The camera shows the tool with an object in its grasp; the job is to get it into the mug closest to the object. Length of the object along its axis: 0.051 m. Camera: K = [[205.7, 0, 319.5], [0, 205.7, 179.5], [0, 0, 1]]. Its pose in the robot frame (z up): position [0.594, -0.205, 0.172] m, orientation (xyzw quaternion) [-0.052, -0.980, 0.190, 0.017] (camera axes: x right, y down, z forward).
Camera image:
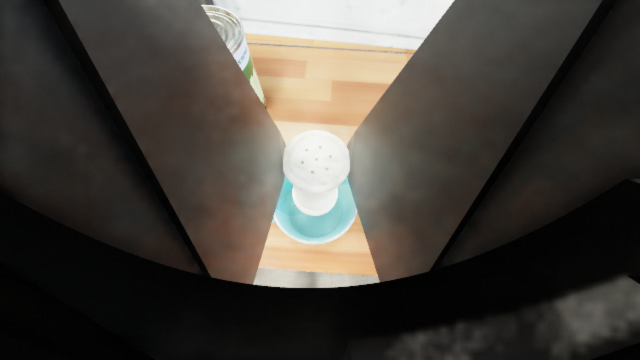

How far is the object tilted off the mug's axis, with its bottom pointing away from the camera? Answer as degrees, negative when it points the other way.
1

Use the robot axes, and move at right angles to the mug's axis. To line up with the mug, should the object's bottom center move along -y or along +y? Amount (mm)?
2 mm +y

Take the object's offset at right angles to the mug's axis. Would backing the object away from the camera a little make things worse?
Yes

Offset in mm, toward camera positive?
-2 mm

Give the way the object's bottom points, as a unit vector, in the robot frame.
[0.02, -0.02, -1.00]

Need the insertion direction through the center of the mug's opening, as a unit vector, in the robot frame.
[0.00, 0.00, -1.00]
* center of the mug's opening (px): (314, 198)
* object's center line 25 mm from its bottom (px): (315, 180)
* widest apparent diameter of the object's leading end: 45 px
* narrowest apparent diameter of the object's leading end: 42 px
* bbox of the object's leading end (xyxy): [292, 173, 337, 215]
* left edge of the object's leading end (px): (292, 194)
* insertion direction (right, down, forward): [-0.01, 0.38, 0.93]
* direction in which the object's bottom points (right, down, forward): [-0.03, 0.36, 0.93]
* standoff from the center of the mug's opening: 2 mm
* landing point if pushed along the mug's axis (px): (315, 194)
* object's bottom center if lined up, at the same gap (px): (314, 197)
